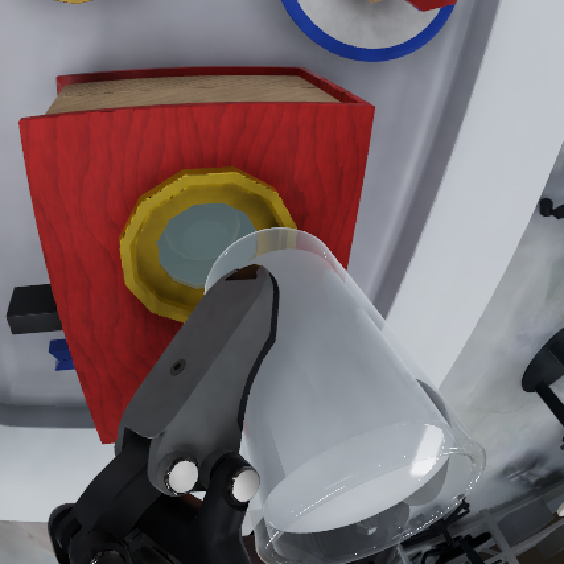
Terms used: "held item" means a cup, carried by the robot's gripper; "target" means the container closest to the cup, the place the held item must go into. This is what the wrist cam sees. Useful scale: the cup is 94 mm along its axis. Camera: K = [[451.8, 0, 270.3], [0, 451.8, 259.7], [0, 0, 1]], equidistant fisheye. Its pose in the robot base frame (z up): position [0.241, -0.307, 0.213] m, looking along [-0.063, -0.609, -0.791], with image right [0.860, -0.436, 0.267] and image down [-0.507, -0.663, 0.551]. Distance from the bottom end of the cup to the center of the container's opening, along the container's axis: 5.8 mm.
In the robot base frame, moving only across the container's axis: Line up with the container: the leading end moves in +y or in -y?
+y

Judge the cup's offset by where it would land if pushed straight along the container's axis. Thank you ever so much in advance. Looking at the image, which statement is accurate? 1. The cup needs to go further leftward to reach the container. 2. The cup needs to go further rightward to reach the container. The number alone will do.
1

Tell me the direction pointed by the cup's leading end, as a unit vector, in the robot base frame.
[-0.01, -0.02, -1.00]

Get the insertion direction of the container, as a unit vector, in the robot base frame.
[0.00, 0.00, -1.00]

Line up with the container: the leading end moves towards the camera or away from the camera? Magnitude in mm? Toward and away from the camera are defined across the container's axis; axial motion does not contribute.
Towards, 16 mm

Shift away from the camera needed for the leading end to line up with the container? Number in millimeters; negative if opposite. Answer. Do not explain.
-16

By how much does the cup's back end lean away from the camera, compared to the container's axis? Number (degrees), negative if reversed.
-1

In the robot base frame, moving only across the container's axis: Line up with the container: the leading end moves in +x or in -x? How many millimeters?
-x, 12 mm
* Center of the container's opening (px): (210, 256)
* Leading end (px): (270, 283)
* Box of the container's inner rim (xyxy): [131, 184, 285, 316]
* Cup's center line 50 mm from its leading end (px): (317, 385)
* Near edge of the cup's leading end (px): (252, 230)
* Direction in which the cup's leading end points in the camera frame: [-0.26, -0.53, 0.80]
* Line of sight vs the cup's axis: 39 degrees
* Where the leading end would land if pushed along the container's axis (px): (265, 274)
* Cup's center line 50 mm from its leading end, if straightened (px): (317, 388)
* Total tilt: 1 degree
